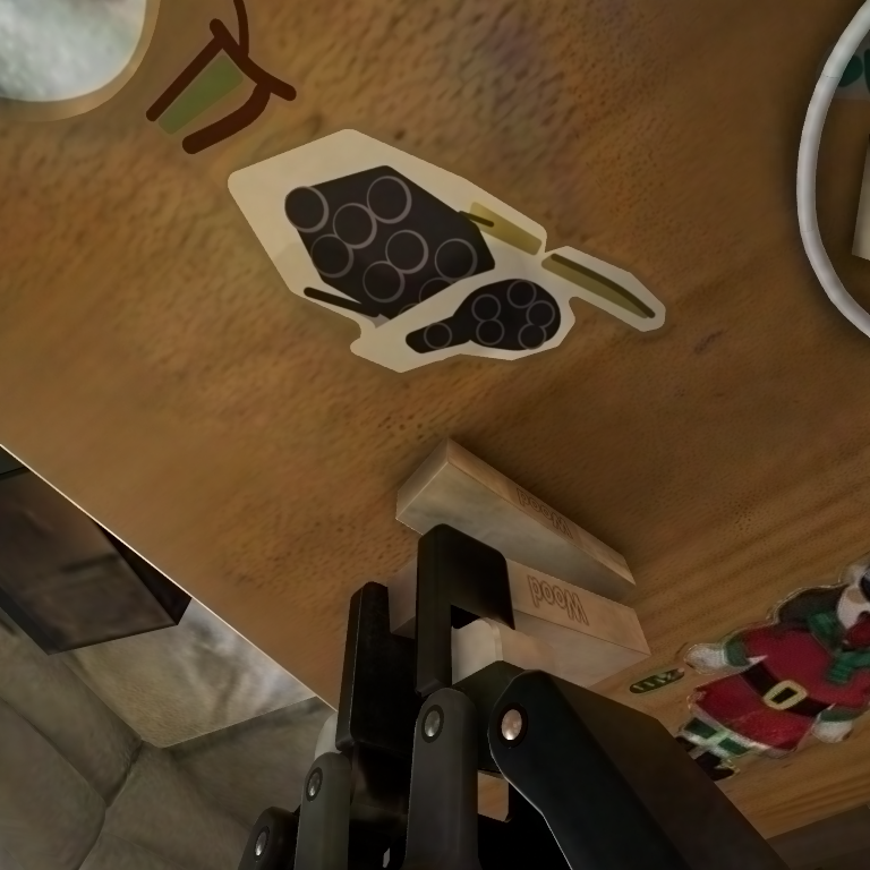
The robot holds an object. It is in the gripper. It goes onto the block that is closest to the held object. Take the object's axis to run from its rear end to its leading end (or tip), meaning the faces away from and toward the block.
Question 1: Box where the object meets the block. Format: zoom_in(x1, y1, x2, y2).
zoom_in(310, 390, 790, 870)
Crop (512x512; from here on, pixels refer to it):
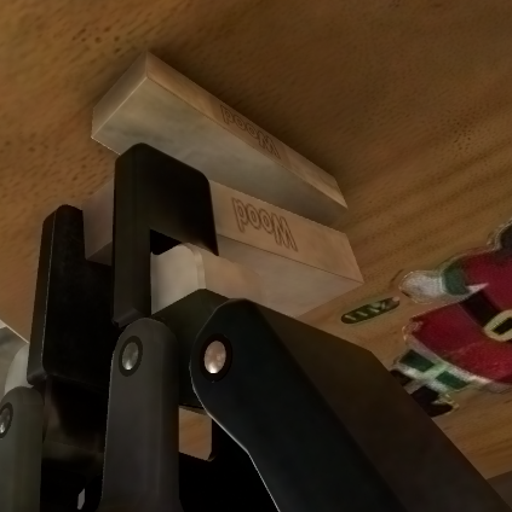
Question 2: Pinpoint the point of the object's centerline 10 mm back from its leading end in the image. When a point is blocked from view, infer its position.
[232, 255]
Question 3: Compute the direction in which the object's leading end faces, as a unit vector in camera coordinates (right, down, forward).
[-0.11, -0.71, 0.70]
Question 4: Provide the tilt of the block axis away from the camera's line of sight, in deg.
41°
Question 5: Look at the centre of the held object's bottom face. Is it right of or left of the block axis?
Left
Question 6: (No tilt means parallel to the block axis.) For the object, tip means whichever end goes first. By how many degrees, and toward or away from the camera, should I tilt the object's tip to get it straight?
18 degrees, away from the camera.
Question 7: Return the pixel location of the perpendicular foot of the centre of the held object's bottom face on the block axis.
[232, 210]
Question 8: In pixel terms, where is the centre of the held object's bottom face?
[223, 219]
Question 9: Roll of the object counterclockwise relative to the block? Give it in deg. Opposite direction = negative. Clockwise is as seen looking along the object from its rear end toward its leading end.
-1
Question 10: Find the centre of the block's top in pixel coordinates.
[225, 175]
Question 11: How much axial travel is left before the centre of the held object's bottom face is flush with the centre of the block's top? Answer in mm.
13.9 mm
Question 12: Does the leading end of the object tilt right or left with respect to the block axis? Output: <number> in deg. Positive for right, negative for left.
-2
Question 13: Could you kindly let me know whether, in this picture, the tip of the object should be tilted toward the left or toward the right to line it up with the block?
The tip should be tilted toward the right.
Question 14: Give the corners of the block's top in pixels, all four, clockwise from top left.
[146, 74], [351, 209], [290, 259], [88, 138]
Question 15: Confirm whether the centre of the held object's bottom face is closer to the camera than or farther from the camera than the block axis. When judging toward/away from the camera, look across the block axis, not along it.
Farther
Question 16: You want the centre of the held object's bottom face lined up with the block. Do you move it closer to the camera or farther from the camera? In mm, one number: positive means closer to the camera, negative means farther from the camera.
2.6
